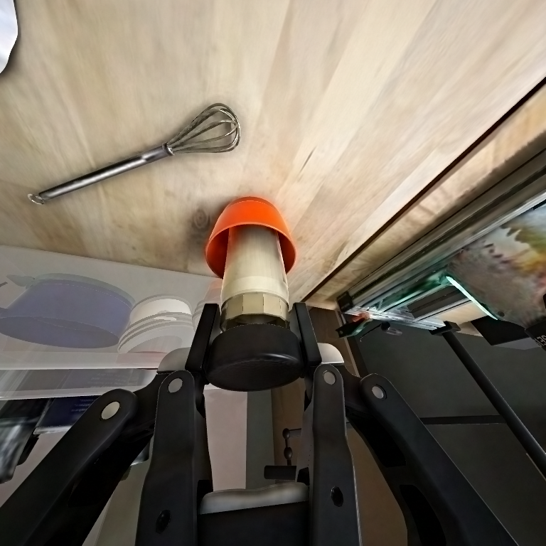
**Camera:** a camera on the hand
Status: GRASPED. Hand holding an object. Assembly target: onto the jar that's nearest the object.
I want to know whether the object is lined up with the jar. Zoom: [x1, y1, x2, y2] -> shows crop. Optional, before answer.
[190, 290, 320, 420]
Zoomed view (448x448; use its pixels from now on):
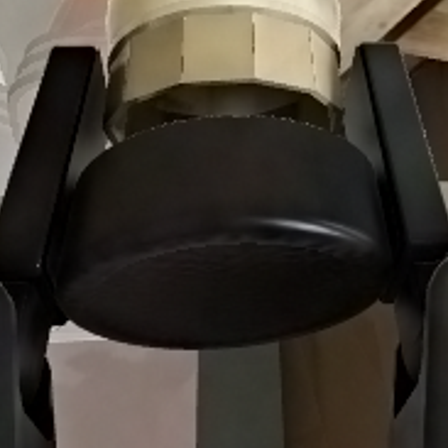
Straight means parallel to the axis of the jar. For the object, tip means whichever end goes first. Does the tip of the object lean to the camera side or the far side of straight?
It leans to the far side, by 9.2°.
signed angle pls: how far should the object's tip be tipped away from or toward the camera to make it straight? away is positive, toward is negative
-9.2°
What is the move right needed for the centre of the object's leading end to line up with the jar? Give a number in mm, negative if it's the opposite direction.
-0.2
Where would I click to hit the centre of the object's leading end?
[228, 195]
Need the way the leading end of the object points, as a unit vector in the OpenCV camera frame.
[-0.07, -0.66, 0.75]
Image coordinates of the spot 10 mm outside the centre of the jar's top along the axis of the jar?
[227, 191]
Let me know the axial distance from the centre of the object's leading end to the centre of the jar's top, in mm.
11.4
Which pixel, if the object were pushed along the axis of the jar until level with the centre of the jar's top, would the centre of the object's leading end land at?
[227, 127]
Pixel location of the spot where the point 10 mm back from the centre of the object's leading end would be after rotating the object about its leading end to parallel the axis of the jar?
[229, 264]
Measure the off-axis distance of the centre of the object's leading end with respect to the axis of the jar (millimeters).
2.3
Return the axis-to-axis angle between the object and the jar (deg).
9.3
